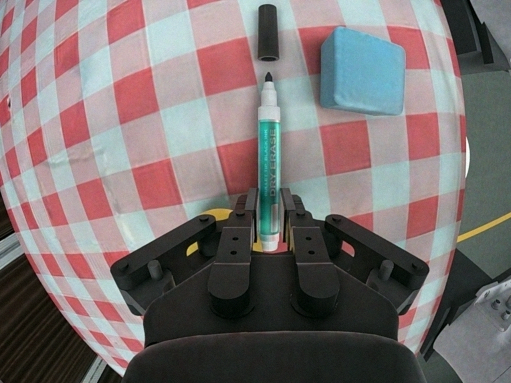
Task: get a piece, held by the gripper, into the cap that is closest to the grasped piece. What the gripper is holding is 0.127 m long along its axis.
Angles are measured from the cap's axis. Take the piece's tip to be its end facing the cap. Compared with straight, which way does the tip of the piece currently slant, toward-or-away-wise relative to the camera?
Away from the camera
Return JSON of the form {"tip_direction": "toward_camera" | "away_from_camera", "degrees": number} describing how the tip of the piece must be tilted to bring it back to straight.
{"tip_direction": "toward_camera", "degrees": 7}
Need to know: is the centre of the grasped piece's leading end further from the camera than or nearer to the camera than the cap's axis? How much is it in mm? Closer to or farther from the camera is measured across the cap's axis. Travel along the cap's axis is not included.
Hard to tell from this view: probably between 9.0 mm nearer and 2.0 mm further. I'd look again from closer, or from another side.
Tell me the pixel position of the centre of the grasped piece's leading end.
(268, 72)
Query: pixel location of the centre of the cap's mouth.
(268, 59)
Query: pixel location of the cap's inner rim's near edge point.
(268, 56)
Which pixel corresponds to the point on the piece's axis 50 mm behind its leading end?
(269, 141)
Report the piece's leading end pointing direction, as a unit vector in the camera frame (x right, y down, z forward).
[-0.01, -0.98, -0.18]
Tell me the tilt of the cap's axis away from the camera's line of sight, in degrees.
74°
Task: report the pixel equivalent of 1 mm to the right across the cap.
1.4
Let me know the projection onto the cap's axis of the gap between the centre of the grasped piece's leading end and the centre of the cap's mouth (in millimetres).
11.3 mm
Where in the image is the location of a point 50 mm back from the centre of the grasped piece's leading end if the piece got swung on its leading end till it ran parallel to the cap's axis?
(269, 141)
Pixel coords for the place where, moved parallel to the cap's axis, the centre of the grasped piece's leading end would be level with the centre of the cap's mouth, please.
(268, 57)
